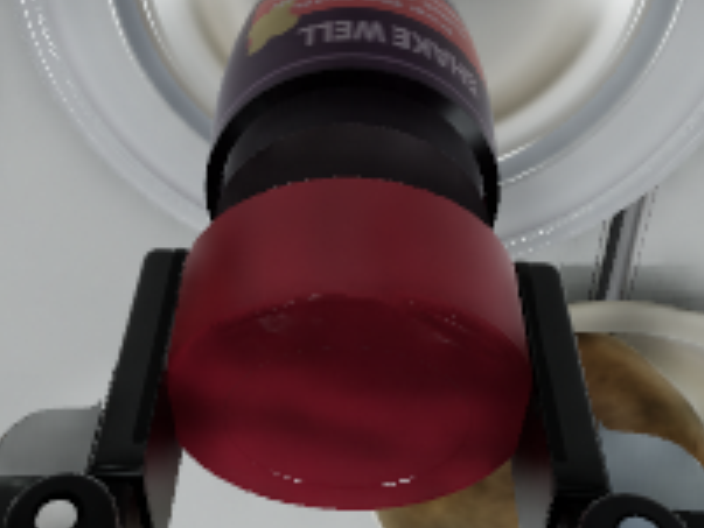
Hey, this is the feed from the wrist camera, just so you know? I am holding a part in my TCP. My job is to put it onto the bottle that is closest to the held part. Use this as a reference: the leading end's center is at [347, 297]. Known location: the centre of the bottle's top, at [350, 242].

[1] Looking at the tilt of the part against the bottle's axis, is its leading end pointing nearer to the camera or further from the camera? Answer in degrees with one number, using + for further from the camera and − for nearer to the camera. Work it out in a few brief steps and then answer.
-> If it were straight, the part would be seen about 42° from end-on
It's seen about 50° from end-on
Its tail end leans 50 - 42 = 8° further from the camera, so its leading end points nearer to the camera
=> -8
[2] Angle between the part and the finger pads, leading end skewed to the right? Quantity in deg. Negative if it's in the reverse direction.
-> -1
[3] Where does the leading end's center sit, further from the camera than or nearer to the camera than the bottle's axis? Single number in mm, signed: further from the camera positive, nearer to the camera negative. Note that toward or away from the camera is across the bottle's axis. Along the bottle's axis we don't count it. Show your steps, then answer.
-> Leading end at [347, 297], bottle at [350, 242]
Gap along the axis ≈ 6.6 mm
Pushed straight on, it lands at [348, 268]
Its miss has a component of 25.9 px further from the camera
Scale that way ≈ 5.13 px/mm
Offset = 25.9 / 5.13 = 5.0 mm
=> +5.0
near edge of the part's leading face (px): [350, 175]
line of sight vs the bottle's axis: 38°
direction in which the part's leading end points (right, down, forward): [0.03, -0.63, 0.78]
